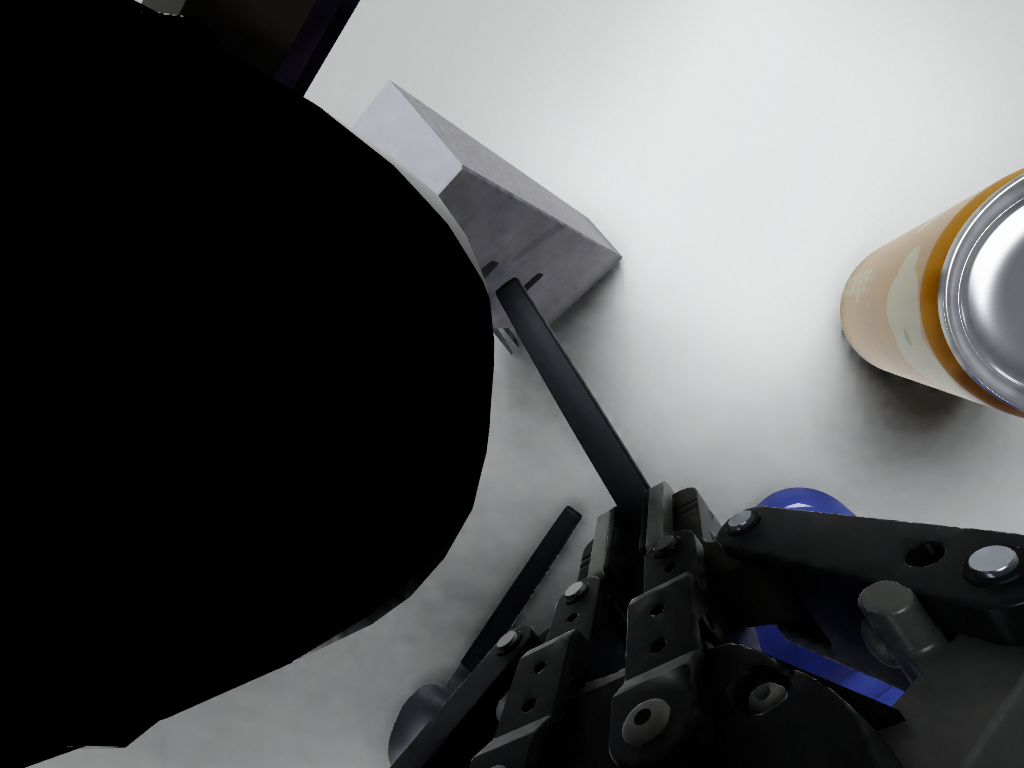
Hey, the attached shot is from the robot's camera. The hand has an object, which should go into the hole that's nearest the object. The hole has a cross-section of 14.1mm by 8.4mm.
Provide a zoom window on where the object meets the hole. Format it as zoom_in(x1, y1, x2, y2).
zoom_in(410, 190, 600, 380)
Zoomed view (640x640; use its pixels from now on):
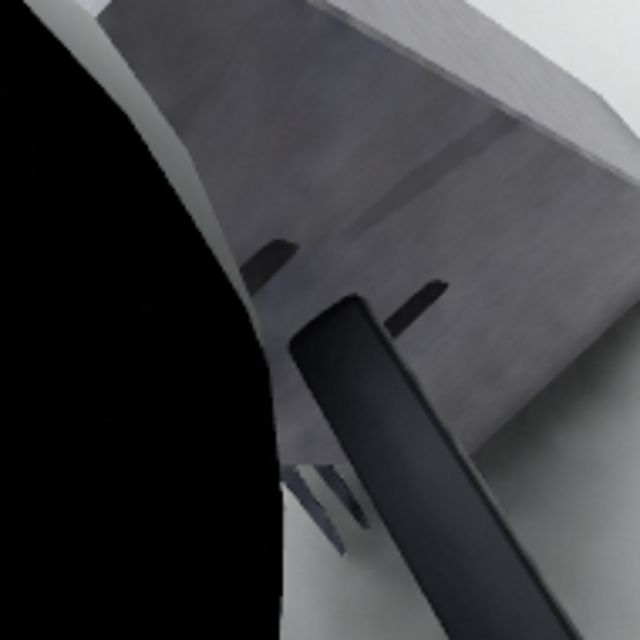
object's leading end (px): [321, 314]
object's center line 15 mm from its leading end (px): [401, 450]
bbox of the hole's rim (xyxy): [170, 239, 298, 349]
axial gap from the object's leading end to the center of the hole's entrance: 5.5 mm
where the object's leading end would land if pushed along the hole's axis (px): [284, 270]
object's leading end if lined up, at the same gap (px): [269, 340]
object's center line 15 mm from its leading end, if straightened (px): [422, 436]
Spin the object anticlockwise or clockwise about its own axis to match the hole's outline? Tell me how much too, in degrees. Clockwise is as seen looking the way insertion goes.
anticlockwise, 2°
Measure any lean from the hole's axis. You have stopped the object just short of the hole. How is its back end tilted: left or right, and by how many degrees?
Left, 9°
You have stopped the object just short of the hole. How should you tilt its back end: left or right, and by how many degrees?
Right, 9°
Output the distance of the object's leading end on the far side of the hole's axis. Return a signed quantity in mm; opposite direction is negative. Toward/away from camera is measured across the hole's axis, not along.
4.2
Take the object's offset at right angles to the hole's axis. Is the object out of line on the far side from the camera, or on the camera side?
On the far side from the camera, 4.2 mm.
